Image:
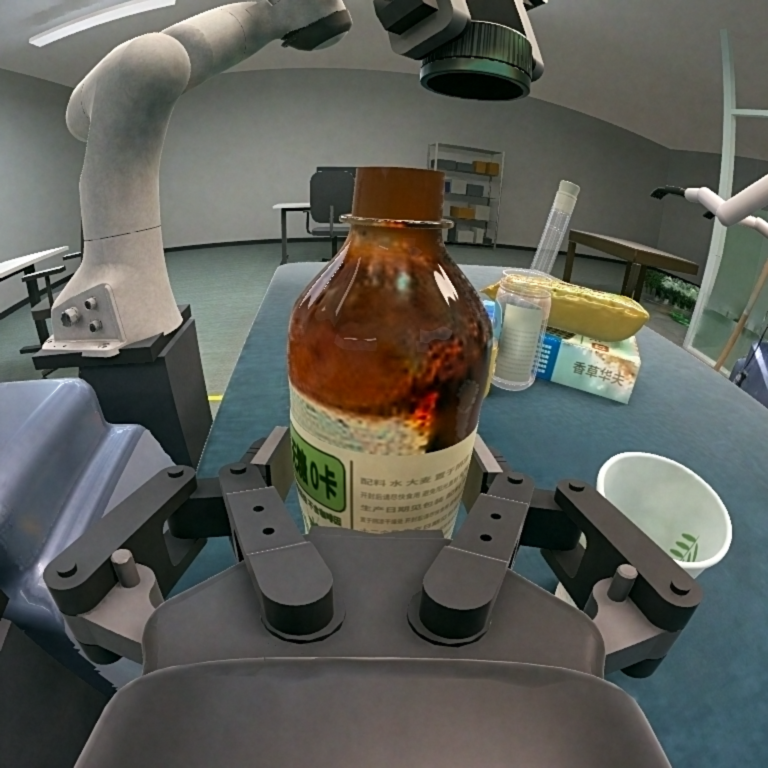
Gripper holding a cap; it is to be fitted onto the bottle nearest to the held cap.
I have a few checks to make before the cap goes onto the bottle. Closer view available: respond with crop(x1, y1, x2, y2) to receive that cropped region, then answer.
crop(290, 0, 700, 410)
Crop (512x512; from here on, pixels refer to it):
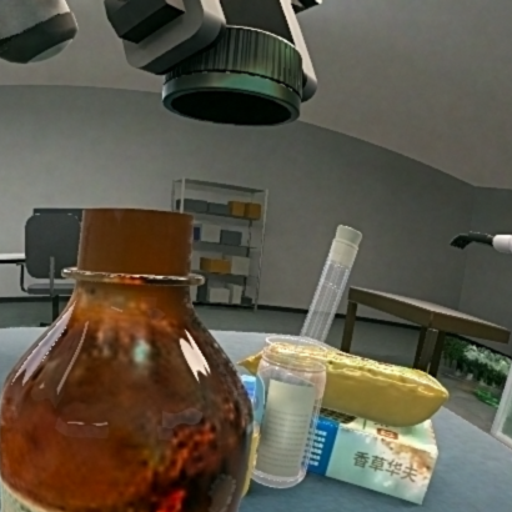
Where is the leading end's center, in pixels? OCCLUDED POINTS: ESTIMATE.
(231, 109)
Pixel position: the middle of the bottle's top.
(138, 211)
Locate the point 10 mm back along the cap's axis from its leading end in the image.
(232, 71)
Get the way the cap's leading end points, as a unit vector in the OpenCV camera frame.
[-0.05, 0.88, 0.47]
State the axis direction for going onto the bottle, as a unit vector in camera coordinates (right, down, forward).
[-0.04, 0.88, 0.48]
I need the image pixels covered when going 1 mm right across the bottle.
4.4
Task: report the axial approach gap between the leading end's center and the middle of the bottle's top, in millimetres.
27
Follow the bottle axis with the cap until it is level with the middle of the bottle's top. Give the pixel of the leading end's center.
(224, 219)
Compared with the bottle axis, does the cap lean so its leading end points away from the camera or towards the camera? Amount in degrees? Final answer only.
1° towards
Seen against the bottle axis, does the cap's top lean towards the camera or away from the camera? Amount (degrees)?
1° away
